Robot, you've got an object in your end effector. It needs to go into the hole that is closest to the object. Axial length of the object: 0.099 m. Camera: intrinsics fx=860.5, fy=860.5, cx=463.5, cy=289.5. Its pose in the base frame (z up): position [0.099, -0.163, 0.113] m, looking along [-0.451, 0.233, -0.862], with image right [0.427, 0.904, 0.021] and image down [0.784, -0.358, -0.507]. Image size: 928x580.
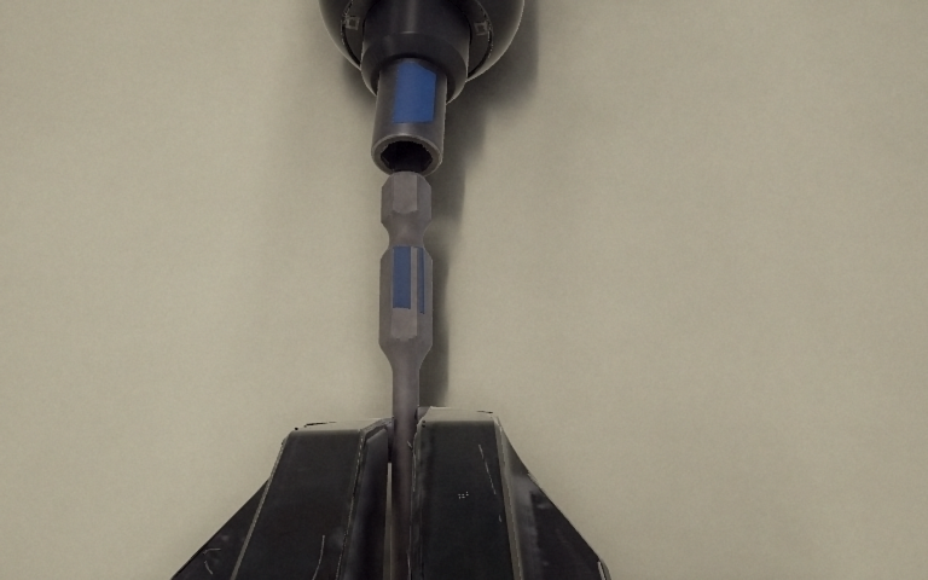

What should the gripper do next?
Tilt the object's back end 4° left and 5° to the near side, pivoting on its leading end. Shift the object 2 mm to the near side. Then slide it straight in.

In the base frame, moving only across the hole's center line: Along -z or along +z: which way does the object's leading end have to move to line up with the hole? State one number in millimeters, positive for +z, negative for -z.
+2

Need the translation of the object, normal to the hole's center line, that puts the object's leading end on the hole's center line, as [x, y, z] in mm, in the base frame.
[0.0, -0.1, 1.8]

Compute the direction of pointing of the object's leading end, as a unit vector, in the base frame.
[-0.91, 0.40, 0.10]

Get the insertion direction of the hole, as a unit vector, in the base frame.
[-0.89, 0.46, 0.00]

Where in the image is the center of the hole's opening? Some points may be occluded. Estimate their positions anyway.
[406, 157]

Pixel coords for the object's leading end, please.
[406, 180]

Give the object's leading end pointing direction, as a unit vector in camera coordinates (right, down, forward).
[-0.03, -0.91, 0.42]

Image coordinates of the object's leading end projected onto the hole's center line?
[405, 173]

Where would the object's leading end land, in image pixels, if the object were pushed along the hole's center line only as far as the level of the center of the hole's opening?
[407, 165]
